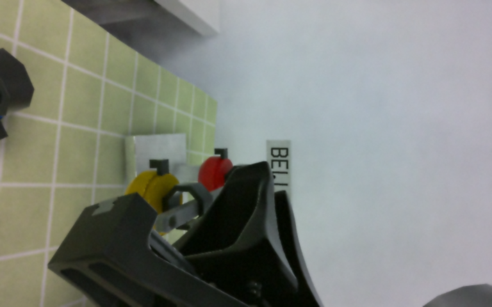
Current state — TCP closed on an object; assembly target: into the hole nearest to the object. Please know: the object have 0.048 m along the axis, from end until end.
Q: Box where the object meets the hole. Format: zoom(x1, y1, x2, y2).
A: zoom(110, 170, 210, 270)
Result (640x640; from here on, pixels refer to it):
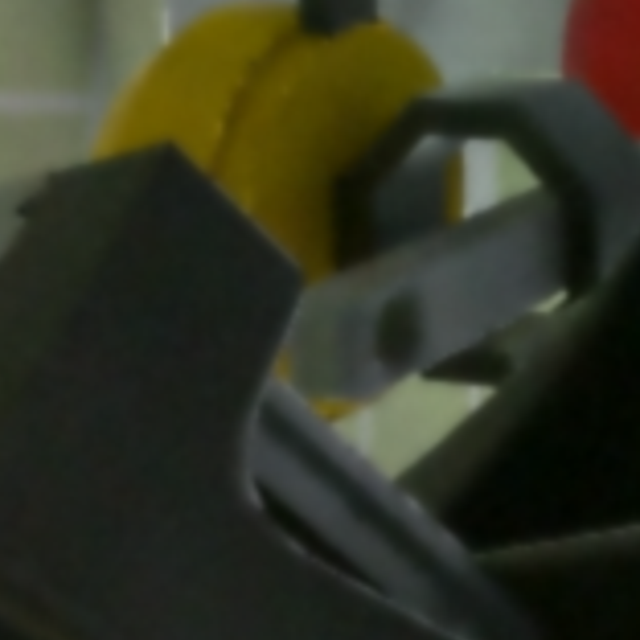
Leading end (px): (515, 362)
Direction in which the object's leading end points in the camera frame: [-0.88, 0.44, 0.20]
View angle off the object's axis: 65°
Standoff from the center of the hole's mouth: 10.0 mm
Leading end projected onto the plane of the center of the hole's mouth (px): (416, 352)
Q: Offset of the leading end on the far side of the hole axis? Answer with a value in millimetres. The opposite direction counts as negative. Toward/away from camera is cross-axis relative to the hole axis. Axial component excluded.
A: +3.2
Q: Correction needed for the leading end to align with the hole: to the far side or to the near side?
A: Near side
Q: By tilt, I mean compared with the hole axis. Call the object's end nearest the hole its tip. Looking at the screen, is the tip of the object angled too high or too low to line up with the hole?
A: Too low
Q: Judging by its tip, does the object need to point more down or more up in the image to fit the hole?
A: up
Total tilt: 28°
